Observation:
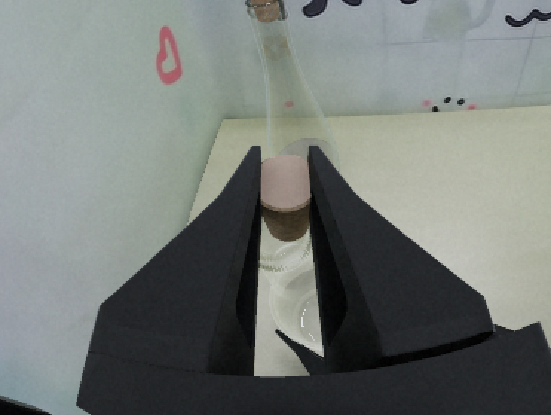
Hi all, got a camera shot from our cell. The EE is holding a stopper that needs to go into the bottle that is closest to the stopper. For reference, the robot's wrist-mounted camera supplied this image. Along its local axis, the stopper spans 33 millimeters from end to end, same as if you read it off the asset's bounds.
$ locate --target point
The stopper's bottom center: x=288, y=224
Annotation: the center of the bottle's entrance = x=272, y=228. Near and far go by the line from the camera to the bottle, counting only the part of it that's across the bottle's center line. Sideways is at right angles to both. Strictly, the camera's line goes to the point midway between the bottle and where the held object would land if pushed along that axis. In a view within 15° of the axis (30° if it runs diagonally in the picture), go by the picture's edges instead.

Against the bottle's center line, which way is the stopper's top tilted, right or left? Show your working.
Bottom at x=288, y=224
30 mm back along its center line: x=285, y=185
If it were straight, that would be at x=271, y=187
The difference has a component of 13.5 px right
At about 2.98 px/mm, that's 13.5 / 2.98 = 4.5 mm
Its top leans asin(4.5 / 30) = 9° that way, so its bottom points left
Answer: Right
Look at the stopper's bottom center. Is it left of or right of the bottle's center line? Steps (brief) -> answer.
Bottom at x=288, y=224, bottle at x=272, y=228
Gap along the axis ≈ 2.6 mm
Pushed straight in, it lands at x=289, y=226
Its miss has a component of 16.1 px right
Scale that way ≈ 2.4 px/mm
Offset = 16.1 / 2.4 = 6.7 mm
Answer: Right
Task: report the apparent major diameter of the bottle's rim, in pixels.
52
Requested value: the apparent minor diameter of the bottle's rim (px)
46
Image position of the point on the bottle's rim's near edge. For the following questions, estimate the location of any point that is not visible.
x=283, y=250
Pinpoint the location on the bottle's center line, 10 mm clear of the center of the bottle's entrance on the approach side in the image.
x=266, y=218
